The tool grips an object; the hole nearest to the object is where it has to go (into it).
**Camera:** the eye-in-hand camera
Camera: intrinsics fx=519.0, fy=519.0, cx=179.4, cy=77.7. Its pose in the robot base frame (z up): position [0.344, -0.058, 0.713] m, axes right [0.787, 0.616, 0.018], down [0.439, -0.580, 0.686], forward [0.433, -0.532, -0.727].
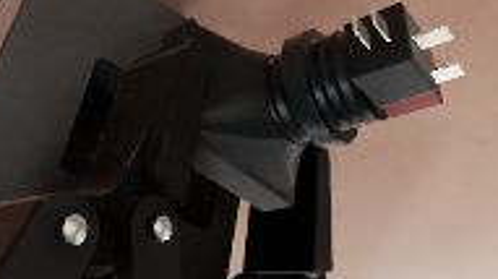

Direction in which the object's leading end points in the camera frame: [-0.75, 0.32, 0.58]
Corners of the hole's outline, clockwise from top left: [97, 55], [229, 126], [209, 231], [58, 168]
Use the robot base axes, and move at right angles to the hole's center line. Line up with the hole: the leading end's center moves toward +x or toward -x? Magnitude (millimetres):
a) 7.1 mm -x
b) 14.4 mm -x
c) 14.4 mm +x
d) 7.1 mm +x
a
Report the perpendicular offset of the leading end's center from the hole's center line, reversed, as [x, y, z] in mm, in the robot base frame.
[-7.1, -2.0, 5.1]
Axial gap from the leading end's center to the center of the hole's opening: 17.6 mm
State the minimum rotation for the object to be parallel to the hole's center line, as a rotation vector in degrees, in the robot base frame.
[8, -4, 10]
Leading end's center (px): [213, 124]
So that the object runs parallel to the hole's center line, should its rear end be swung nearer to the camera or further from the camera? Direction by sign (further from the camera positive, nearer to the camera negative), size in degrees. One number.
-13.7
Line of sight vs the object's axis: 55.9°
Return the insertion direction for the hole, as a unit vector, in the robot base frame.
[0.00, -0.93, -0.36]
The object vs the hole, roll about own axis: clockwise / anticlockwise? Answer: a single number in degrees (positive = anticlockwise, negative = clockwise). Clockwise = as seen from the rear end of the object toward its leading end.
0.8
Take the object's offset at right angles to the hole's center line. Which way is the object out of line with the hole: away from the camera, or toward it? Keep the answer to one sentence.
It is out of line away from the camera.
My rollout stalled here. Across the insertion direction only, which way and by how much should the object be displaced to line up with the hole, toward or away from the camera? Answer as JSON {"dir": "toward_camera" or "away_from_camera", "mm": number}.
{"dir": "toward_camera", "mm": 9.0}
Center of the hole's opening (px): [154, 144]
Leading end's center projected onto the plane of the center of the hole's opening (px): [177, 137]
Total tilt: 13.8°
